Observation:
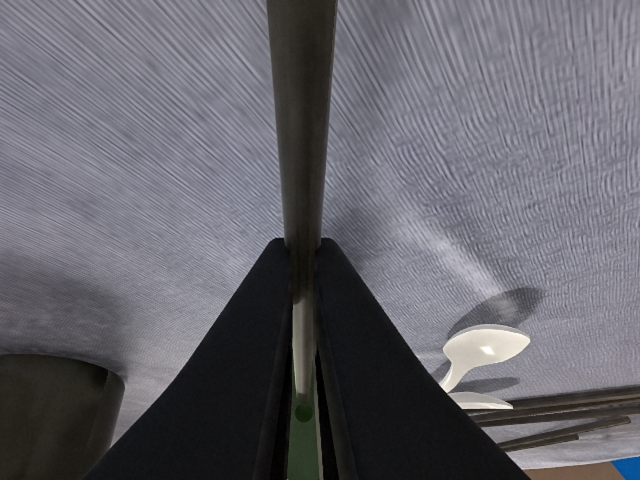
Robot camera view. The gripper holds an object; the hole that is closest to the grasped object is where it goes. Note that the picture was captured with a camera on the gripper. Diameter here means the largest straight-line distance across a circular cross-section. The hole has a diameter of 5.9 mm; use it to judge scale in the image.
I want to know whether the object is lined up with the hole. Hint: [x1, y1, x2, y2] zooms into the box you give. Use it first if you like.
[260, 350, 360, 450]
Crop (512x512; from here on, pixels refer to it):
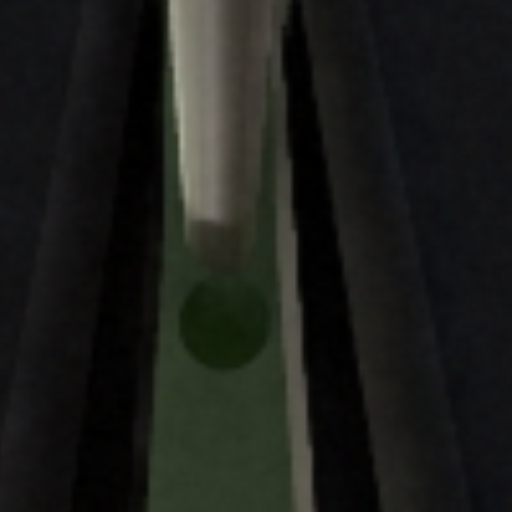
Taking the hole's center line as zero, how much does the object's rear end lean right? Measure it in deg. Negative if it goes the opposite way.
-1
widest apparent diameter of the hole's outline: 98 px
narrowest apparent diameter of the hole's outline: 91 px
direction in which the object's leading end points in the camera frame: [-0.03, 0.59, 0.81]
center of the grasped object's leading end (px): [221, 241]
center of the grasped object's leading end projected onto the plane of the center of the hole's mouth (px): [220, 253]
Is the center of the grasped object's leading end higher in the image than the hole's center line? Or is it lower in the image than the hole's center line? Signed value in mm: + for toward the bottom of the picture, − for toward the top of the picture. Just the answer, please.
-4.3
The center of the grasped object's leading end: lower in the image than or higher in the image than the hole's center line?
higher
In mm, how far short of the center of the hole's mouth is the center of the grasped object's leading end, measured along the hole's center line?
Can't tell exactly when looking along the axis: about 0 to 10 mm. A look from the side would settle it.
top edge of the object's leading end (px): [222, 205]
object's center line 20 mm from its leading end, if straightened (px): [225, 138]
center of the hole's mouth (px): [224, 321]
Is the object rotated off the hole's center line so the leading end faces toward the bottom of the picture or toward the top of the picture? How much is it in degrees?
2 deg up
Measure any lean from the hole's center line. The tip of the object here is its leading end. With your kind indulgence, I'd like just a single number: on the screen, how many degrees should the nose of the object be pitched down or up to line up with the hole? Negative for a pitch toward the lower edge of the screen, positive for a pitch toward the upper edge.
-2°
